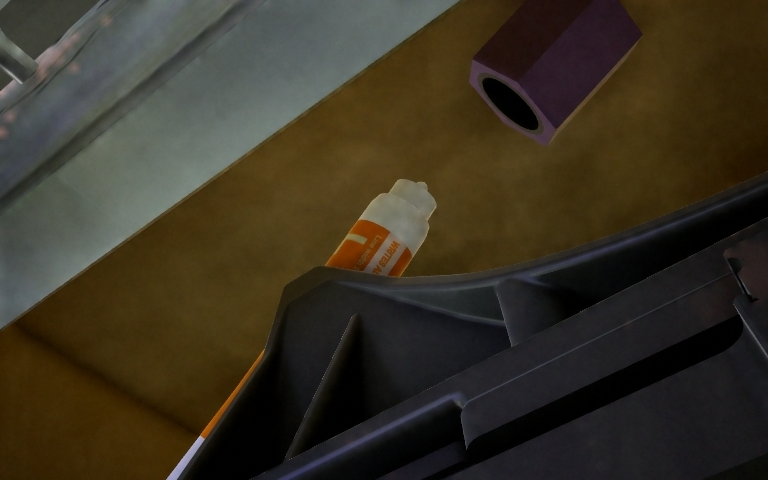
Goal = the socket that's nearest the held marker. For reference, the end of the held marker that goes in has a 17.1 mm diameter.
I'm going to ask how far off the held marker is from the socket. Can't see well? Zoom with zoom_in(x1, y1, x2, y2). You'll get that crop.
zoom_in(280, 0, 700, 420)
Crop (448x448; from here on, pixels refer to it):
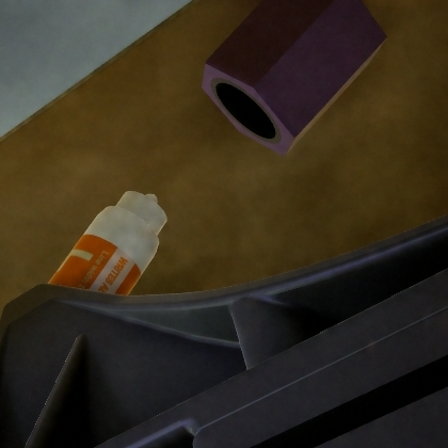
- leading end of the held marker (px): (153, 195)
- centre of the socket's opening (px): (245, 111)
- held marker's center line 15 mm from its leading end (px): (121, 241)
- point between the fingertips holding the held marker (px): (50, 317)
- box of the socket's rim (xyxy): [215, 82, 275, 138]
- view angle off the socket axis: 72°
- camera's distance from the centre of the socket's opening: 20.8 cm
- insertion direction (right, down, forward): [0.68, -0.73, 0.06]
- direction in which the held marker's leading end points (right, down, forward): [0.54, -0.77, 0.33]

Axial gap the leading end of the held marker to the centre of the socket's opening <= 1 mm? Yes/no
no
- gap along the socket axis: 35.1 mm
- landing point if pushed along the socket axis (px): (247, 94)
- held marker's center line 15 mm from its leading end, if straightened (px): (113, 239)

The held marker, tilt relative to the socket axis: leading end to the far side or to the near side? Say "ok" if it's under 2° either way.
far side

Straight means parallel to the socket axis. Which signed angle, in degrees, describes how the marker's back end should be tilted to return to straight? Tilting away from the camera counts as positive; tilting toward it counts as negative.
+16°

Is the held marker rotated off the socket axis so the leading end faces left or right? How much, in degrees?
left, 7°

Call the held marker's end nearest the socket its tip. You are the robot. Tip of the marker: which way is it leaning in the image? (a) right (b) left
b

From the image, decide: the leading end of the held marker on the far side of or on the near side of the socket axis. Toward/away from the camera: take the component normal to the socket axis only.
near side

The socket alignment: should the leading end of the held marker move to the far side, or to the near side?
far side
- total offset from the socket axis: 11.2 mm
